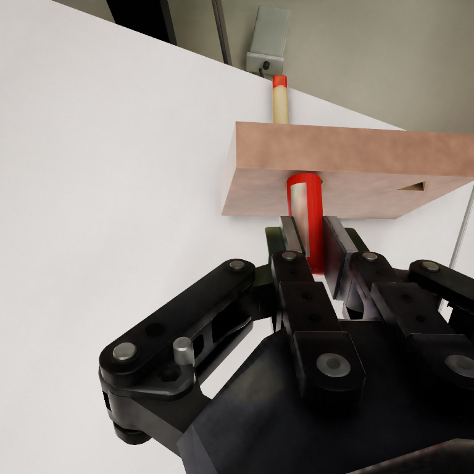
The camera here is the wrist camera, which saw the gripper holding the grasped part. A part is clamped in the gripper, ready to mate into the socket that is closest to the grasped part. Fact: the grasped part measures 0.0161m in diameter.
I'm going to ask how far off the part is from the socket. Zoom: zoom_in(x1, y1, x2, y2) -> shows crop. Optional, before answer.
zoom_in(200, 150, 350, 300)
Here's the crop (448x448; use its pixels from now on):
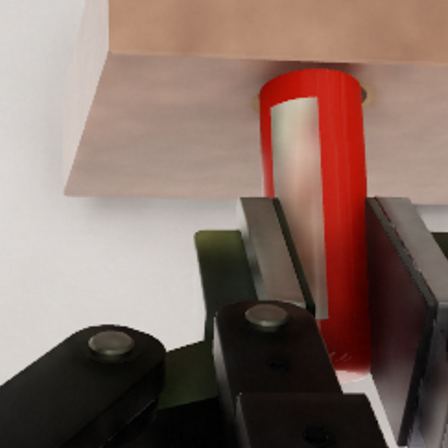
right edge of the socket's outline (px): (367, 95)
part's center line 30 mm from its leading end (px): (318, 269)
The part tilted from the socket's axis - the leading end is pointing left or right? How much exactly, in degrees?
right, 1°
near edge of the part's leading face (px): (308, 67)
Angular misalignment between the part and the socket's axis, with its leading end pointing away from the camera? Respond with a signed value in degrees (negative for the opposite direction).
4
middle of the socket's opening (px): (312, 100)
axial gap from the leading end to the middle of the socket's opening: 2 mm
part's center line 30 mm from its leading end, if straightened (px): (320, 273)
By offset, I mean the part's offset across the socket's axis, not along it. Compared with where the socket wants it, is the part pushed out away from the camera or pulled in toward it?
Pulled in
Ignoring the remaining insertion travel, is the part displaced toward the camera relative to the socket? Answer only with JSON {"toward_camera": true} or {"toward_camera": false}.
{"toward_camera": true}
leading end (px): (309, 90)
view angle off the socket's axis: 69°
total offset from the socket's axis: 9 mm
